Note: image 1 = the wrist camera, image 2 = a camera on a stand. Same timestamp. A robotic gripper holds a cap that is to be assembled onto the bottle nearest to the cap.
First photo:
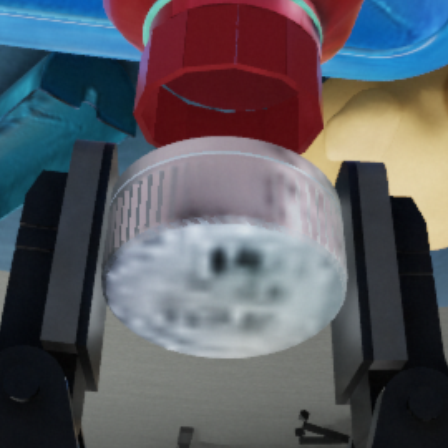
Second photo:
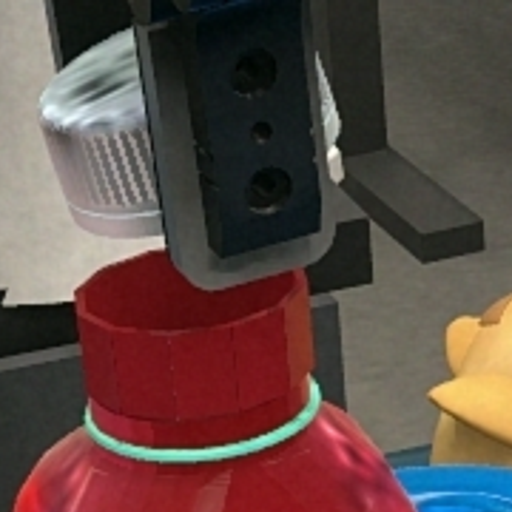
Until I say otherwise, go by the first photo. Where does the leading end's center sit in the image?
[224, 220]
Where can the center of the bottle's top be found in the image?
[228, 121]
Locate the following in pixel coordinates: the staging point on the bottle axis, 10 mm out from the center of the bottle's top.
[226, 169]
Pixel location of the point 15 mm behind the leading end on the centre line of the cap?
[224, 290]
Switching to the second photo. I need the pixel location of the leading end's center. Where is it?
[203, 165]
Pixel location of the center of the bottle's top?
[189, 287]
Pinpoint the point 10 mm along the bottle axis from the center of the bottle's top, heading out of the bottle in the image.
[182, 222]
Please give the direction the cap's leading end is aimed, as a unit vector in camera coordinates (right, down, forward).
[0.36, 0.80, 0.48]
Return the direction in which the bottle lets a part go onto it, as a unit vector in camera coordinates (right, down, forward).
[0.14, 0.88, 0.46]
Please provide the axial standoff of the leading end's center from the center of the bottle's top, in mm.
17.7 mm
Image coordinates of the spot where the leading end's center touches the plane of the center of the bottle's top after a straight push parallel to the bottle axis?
[215, 280]
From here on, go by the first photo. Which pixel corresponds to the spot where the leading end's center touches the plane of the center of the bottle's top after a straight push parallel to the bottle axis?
[227, 134]
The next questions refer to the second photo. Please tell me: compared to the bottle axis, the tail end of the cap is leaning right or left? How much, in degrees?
left, 13°
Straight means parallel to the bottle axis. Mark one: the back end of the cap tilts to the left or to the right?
left
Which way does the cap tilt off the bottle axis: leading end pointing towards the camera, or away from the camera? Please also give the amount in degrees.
away, 4°
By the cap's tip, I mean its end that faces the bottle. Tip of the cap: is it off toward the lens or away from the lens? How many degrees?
Away from the lens, 4°
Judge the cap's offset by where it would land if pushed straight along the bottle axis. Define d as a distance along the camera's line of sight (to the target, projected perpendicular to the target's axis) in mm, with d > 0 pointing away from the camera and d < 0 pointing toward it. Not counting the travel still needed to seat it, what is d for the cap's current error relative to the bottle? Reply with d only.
1.3
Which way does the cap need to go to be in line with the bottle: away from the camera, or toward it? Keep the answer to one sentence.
It needs to go toward the camera.
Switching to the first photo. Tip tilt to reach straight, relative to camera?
13° toward the camera.
